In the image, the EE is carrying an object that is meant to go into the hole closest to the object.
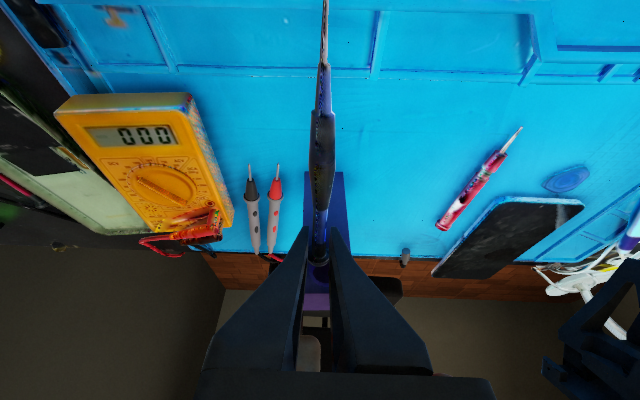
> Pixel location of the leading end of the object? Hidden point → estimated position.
[318, 257]

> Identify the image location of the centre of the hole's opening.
[326, 269]

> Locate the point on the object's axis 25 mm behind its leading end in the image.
[319, 226]

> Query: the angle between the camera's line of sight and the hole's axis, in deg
24

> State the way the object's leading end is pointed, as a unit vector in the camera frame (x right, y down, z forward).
[-0.03, 0.76, 0.65]

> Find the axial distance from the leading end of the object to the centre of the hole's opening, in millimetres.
11.4

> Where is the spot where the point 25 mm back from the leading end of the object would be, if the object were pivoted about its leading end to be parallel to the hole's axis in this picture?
[319, 233]

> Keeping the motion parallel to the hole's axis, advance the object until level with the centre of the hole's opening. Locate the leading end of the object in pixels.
[317, 266]

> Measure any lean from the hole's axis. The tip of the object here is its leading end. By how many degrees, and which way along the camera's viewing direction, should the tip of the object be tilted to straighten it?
11° away from the camera

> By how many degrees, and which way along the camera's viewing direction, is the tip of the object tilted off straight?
11° toward the camera

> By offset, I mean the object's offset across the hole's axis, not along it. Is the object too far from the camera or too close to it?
Too far from the camera, by 1.5 mm.
